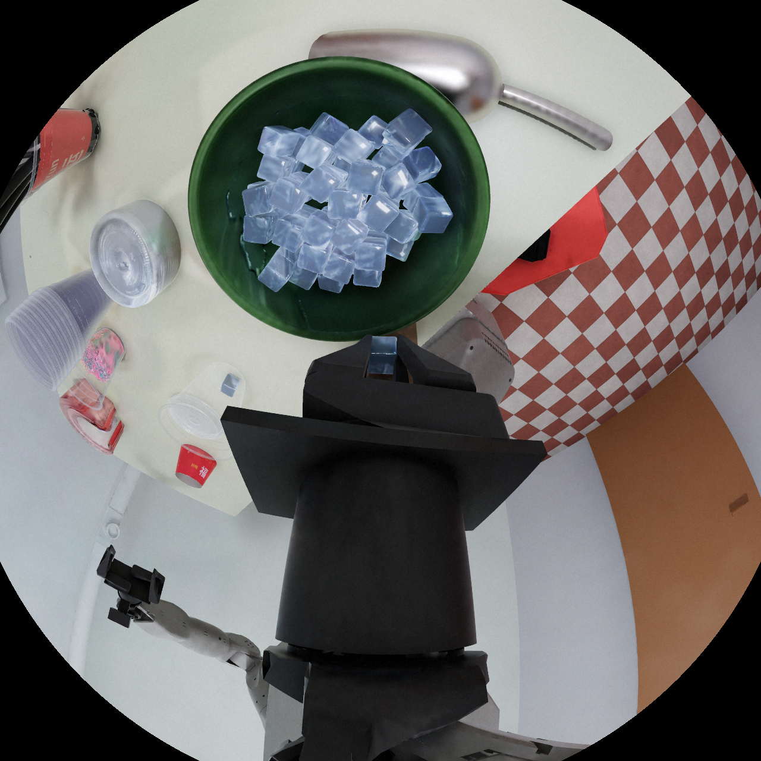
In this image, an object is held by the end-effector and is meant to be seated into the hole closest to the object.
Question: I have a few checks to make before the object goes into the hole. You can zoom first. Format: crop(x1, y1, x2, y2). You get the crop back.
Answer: crop(320, 330, 420, 430)
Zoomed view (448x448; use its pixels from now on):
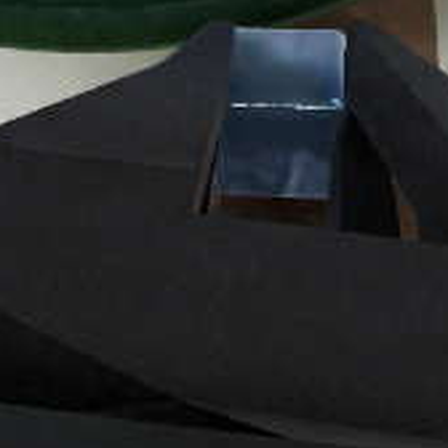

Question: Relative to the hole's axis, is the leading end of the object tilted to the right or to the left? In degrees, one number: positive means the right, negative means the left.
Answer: +2

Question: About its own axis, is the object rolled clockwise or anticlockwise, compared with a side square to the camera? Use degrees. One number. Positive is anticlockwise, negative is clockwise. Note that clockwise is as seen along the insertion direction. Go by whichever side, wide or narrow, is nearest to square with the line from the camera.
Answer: -2

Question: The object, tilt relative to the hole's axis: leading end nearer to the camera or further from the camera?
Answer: Further

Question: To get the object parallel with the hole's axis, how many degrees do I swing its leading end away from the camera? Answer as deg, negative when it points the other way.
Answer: -4

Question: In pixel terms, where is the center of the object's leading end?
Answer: [281, 157]

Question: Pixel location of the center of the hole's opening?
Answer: [281, 166]

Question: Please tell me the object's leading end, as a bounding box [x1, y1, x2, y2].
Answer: [213, 113, 345, 204]

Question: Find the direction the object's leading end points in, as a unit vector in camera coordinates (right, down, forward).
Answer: [0.00, 0.66, 0.75]

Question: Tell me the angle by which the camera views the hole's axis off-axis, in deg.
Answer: 49

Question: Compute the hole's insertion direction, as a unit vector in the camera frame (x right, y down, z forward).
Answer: [-0.03, 0.72, 0.70]

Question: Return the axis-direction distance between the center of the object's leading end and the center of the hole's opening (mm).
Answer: 2.0

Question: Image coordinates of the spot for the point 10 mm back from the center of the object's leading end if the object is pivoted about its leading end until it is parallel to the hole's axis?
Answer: [284, 103]

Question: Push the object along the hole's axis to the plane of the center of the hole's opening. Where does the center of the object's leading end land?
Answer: [281, 167]
